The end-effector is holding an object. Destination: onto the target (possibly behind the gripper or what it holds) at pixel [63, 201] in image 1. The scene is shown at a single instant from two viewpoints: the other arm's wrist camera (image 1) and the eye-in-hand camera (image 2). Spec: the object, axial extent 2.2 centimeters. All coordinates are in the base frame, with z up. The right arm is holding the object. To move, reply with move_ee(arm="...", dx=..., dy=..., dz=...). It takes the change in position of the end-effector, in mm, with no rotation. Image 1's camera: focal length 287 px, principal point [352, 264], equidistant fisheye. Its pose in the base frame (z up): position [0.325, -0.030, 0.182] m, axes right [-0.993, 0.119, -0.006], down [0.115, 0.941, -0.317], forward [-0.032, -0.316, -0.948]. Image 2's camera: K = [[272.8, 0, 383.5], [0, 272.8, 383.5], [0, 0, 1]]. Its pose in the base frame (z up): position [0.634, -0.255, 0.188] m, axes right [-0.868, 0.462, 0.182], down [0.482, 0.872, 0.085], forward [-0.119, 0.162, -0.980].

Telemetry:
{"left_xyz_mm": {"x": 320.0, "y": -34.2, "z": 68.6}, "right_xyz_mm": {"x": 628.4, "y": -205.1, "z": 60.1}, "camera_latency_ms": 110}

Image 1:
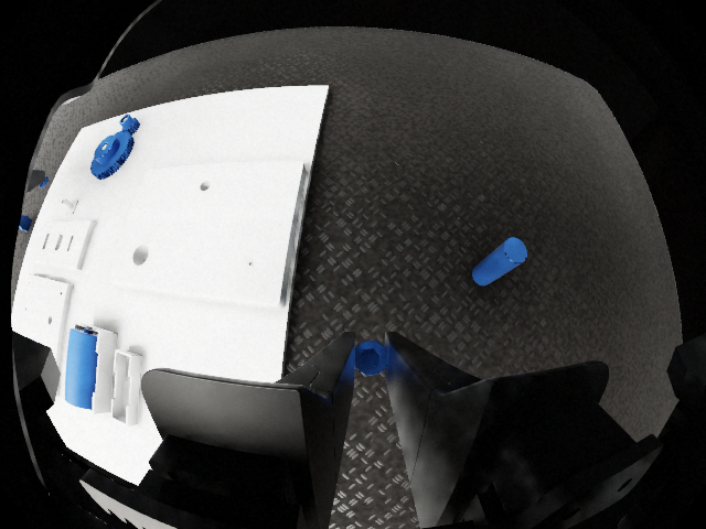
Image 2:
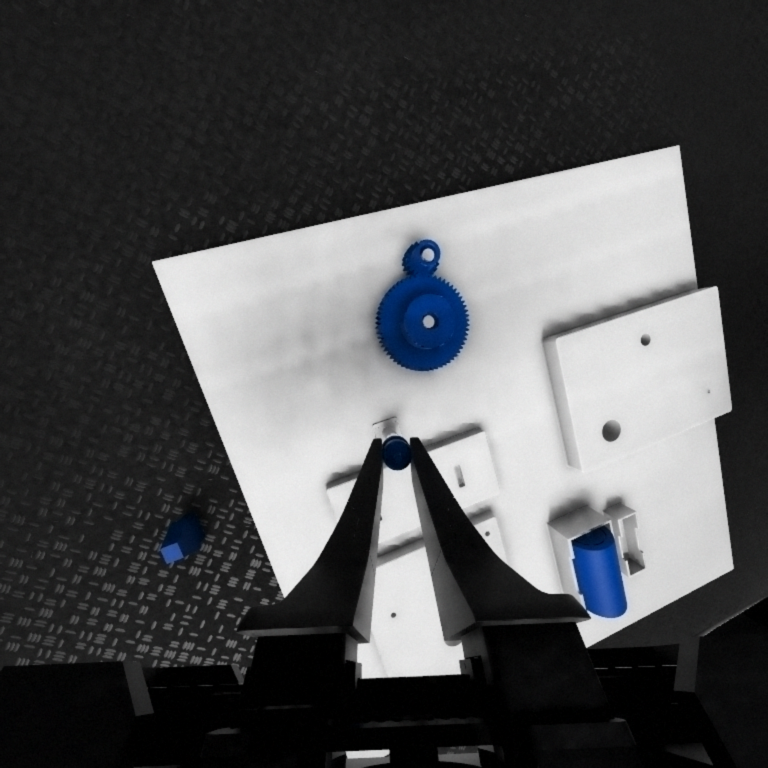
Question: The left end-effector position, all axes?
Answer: {"x": 320.0, "y": -34.2, "z": 68.6}

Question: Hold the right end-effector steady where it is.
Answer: move_ee(arm="right", dx=0.0, dy=0.0, dz=0.0)
